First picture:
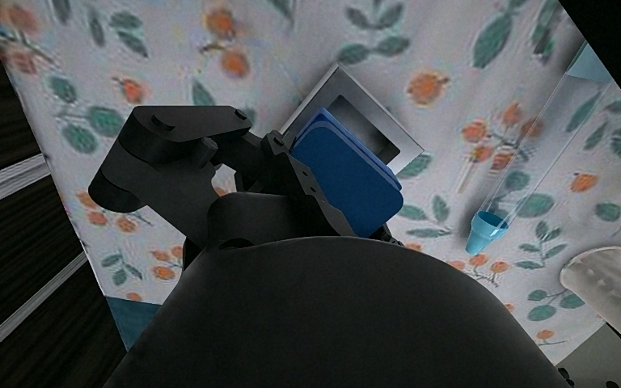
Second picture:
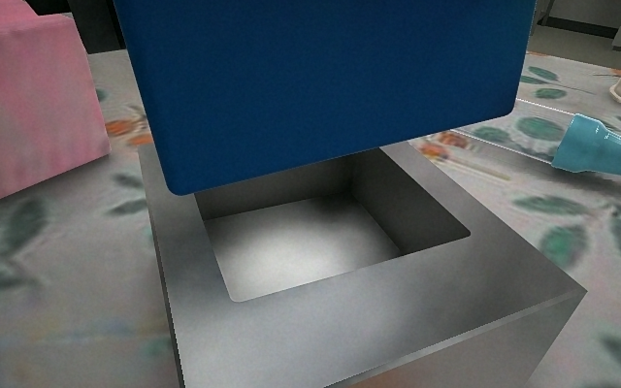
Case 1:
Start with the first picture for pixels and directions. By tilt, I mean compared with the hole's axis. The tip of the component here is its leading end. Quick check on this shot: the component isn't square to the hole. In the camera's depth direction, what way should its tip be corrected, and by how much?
Toward the camera, 6.5°

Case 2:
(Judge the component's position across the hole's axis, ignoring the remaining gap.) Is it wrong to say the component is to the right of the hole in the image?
Yes

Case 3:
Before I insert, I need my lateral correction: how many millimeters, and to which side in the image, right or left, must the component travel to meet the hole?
12.5 mm, right
